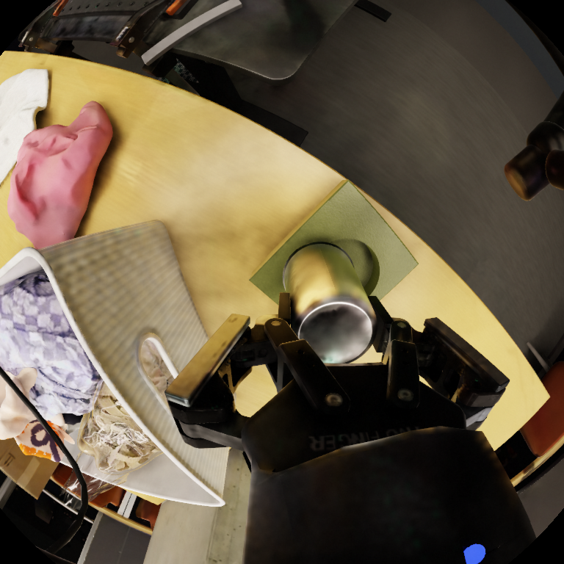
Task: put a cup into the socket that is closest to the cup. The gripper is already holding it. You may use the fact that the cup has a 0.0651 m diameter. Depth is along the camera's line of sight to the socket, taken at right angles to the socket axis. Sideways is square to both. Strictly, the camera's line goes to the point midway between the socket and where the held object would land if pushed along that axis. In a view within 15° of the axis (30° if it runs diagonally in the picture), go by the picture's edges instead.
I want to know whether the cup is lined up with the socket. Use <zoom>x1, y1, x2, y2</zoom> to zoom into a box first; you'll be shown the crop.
<zoom>170, 210, 370, 410</zoom>
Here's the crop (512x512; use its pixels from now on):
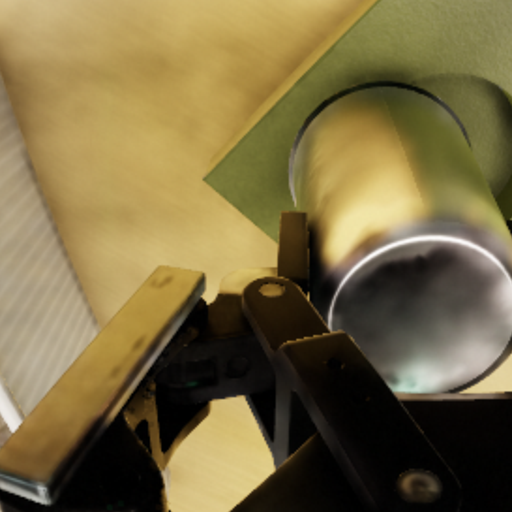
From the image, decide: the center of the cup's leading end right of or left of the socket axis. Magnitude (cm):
2.3 cm left
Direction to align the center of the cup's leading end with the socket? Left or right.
Right
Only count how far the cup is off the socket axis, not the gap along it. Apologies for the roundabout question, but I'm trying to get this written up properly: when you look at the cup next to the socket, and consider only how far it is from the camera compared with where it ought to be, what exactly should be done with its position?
Move it farther from the camera
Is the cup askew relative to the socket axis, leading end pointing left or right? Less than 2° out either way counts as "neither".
neither
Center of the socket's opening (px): (448, 165)
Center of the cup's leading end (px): (381, 171)
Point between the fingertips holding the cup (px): (403, 242)
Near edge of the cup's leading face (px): (340, 90)
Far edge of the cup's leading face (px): (417, 244)
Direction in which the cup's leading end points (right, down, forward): [0.03, -0.38, 0.92]
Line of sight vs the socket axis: 23°
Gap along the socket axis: 1.3 cm
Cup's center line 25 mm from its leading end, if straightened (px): (390, 199)
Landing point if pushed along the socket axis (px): (377, 159)
